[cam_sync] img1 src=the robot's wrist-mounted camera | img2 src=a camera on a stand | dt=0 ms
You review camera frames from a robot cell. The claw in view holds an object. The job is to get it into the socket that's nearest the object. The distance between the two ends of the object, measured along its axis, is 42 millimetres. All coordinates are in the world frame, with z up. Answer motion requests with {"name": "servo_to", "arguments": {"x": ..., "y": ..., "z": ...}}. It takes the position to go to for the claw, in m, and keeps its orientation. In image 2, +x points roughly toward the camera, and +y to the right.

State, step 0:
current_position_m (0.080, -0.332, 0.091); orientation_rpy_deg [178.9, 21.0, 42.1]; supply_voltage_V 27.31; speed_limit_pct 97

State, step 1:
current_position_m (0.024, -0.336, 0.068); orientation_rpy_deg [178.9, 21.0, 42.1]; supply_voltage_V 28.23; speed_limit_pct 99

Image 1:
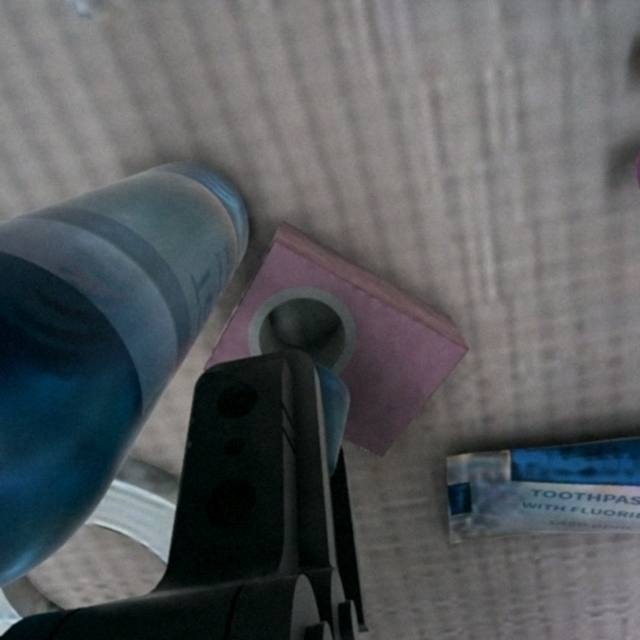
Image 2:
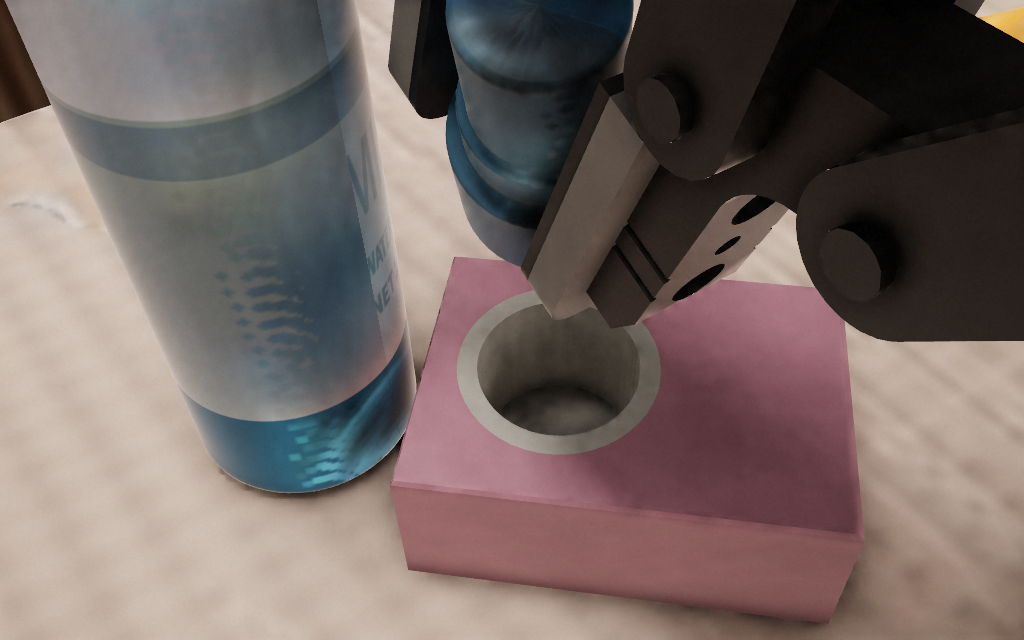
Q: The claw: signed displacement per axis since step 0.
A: (-0.056, -0.004, -0.023)
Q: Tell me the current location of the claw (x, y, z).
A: (0.024, -0.336, 0.068)
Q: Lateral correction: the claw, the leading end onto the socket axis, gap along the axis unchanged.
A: {"name": "servo_to", "arguments": {"x": 0.028, "y": -0.335, "z": 0.068}}
